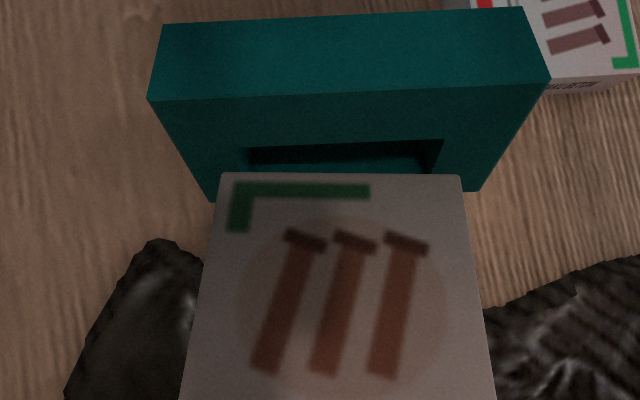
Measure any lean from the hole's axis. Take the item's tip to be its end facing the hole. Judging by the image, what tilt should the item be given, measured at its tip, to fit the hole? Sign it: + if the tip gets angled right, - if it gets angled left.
-3.3°
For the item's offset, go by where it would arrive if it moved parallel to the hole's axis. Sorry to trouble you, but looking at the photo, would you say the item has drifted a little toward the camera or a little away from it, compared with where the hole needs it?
toward
